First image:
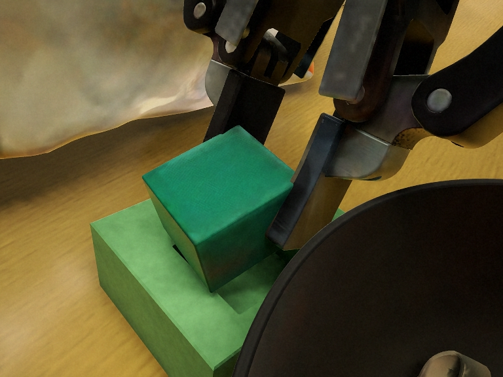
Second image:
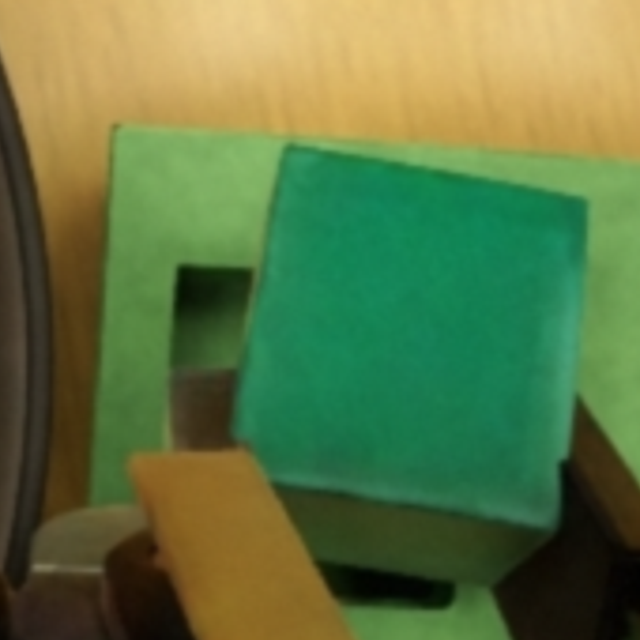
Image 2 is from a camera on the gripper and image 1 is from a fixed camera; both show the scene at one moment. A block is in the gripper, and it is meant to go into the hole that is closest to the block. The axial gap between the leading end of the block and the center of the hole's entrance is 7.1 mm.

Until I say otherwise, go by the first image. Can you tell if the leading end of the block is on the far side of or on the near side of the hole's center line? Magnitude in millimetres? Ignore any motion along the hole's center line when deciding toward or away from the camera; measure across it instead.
far side, 1.5 mm
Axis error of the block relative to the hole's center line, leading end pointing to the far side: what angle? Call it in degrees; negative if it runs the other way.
11
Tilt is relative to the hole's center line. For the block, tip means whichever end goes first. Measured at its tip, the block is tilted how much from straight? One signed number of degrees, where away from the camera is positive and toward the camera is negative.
+11°
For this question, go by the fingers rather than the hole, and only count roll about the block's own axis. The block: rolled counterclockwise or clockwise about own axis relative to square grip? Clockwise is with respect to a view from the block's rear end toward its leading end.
clockwise
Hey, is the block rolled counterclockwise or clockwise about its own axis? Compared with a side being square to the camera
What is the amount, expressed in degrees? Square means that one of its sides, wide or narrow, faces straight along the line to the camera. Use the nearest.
counterclockwise, 23°
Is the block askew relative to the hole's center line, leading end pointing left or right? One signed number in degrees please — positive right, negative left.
11
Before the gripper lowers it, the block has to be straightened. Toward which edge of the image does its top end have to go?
Right
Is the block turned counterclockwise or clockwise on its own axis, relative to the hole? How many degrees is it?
clockwise, 7°
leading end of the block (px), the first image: (232, 230)
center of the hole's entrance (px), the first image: (248, 251)
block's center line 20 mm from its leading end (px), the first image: (223, 187)
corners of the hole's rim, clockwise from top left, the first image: (170, 245), (255, 203), (324, 257), (239, 316)
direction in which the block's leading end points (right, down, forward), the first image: [0.10, 0.67, 0.74]
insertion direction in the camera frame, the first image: [-0.11, 0.79, 0.61]
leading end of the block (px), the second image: (374, 411)
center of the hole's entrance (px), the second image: (315, 438)
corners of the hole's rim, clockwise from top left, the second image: (171, 262), (472, 281), (455, 613), (151, 597)
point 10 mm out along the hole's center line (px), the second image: (325, 436)
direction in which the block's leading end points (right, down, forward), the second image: [0.03, 0.34, 0.94]
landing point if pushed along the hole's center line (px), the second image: (365, 413)
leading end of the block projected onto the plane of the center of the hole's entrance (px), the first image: (230, 246)
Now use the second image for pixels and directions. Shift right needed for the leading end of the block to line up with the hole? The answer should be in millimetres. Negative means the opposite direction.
-5.6
